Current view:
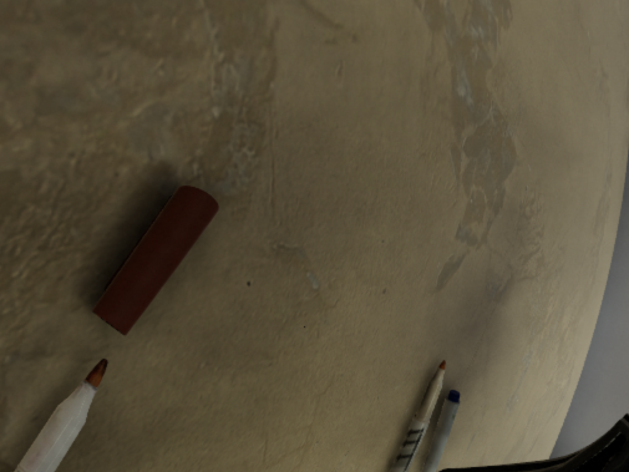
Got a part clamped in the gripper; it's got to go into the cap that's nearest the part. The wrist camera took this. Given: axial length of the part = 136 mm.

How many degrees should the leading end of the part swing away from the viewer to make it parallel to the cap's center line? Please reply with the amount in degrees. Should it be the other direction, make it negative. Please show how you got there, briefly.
Leading end at (106, 359)
20 mm back along its center line: (62, 428)
If it were straight, that would be at (57, 423)
The difference has a component of 1.0 px toward the viewer
At about 0.69 px/mm, that's 1.0 / 0.69 = 1.4 mm
Its back end leans asin(1.4 / 20) = 4° that way, so its leading end points away from the viewer
Final answer: -4
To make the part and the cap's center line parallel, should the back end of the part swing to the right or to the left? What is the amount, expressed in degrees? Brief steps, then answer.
Leading end at (106, 359)
20 mm back along its center line: (62, 428)
If it were straight, that would be at (57, 423)
The difference has a component of 6.6 px to the right
At about 4.04 px/mm, that's 6.6 / 4.04 = 1.6 mm
Its back end leans asin(1.6 / 20) = 5° that way, so its leading end points to the left
Final answer: 5° left
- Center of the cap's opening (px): (108, 323)
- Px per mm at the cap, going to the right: 3.9
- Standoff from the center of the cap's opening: 7.5 mm
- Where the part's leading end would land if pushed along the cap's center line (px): (124, 334)
